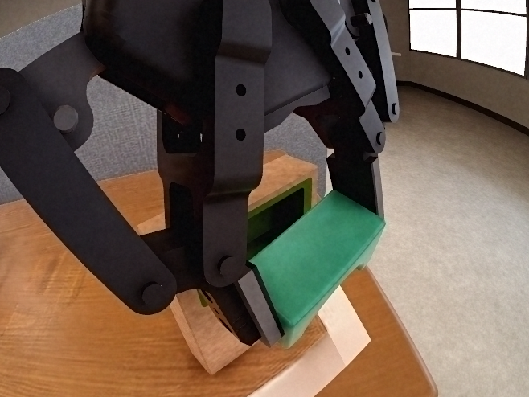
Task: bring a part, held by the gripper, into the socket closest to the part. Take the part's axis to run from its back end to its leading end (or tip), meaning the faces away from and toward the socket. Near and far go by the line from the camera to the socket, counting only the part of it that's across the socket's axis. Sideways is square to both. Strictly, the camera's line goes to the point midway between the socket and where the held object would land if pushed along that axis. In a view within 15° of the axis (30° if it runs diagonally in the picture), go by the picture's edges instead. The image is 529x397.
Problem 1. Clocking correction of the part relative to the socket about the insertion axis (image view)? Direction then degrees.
CW 8.6 deg
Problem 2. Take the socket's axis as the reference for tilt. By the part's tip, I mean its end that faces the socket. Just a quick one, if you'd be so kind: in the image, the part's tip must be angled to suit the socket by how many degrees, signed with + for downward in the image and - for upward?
+5.2°
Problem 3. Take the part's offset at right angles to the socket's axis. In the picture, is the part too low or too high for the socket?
It's too high in the picture.
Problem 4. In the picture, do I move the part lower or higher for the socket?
Move it lower in the picture.
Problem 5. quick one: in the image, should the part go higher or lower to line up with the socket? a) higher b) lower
b
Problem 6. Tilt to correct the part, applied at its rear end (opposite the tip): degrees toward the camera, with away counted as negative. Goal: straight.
8.8°
